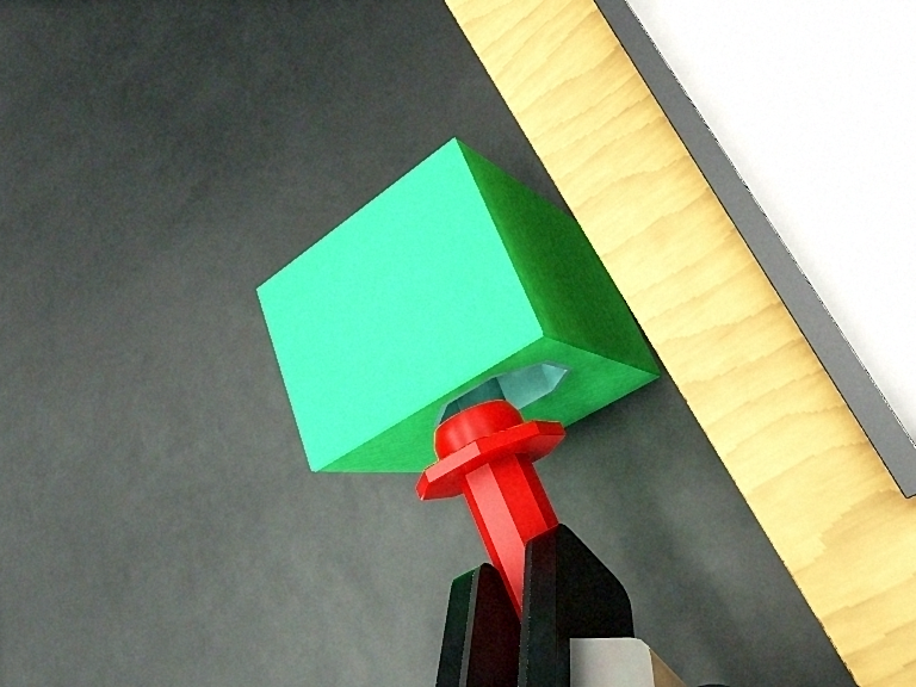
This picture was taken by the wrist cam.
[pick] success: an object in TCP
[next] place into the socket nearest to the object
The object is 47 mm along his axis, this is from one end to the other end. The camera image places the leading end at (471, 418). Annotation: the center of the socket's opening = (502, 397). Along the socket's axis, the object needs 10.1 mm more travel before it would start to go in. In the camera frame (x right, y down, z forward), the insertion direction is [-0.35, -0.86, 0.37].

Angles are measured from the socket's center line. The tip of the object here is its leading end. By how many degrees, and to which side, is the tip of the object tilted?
2° to the left
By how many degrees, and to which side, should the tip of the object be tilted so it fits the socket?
2° to the right
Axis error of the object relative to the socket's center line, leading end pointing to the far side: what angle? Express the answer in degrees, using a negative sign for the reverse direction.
-1
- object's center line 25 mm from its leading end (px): (524, 540)
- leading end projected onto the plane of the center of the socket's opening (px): (453, 372)
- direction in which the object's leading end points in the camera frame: [-0.38, -0.86, 0.34]
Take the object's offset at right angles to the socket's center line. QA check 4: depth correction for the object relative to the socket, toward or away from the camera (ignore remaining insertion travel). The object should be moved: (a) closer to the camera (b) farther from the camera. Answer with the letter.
b
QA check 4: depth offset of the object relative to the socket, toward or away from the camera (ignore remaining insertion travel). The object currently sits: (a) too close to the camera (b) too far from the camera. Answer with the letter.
a
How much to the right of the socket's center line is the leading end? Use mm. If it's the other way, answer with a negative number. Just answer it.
-7.7
